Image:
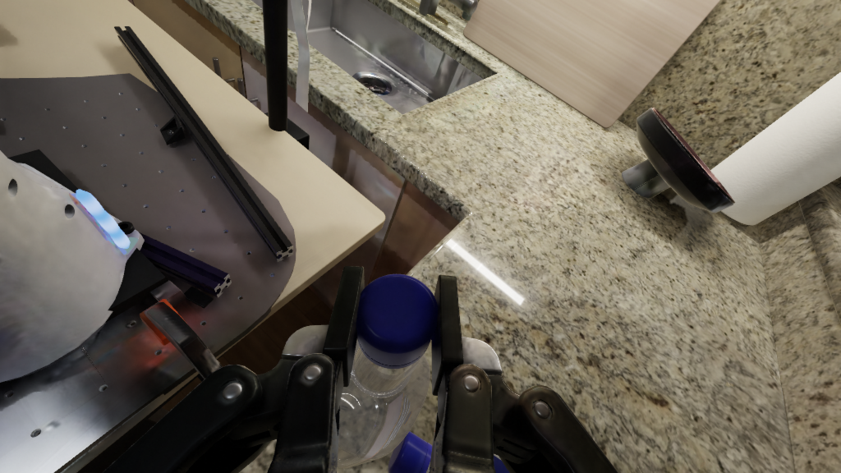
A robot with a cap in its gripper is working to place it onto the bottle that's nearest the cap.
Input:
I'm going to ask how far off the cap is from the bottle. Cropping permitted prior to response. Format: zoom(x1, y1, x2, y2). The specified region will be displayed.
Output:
zoom(320, 260, 480, 420)
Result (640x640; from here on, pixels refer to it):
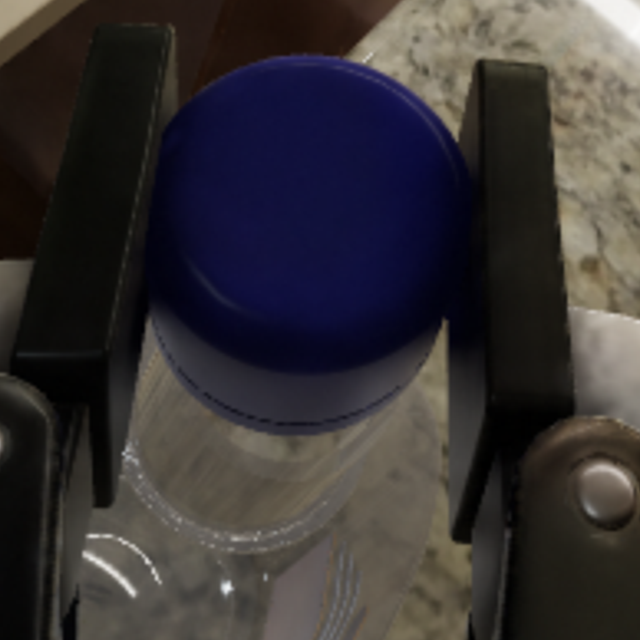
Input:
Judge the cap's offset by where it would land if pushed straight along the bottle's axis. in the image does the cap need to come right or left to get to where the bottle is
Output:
right
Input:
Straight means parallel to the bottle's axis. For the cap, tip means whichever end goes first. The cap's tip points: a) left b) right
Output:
b
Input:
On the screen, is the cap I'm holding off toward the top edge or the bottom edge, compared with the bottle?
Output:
top
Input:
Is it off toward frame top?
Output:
Yes
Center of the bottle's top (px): [289, 351]
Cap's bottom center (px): [297, 283]
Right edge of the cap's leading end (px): [444, 290]
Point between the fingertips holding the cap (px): [315, 108]
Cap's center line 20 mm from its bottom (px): [310, 198]
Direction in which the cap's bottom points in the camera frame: [-0.12, 0.61, 0.78]
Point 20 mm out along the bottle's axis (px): [338, 282]
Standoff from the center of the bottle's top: 8 mm
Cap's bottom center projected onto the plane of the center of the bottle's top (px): [279, 311]
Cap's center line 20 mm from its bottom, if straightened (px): [349, 202]
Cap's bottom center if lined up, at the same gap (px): [308, 325]
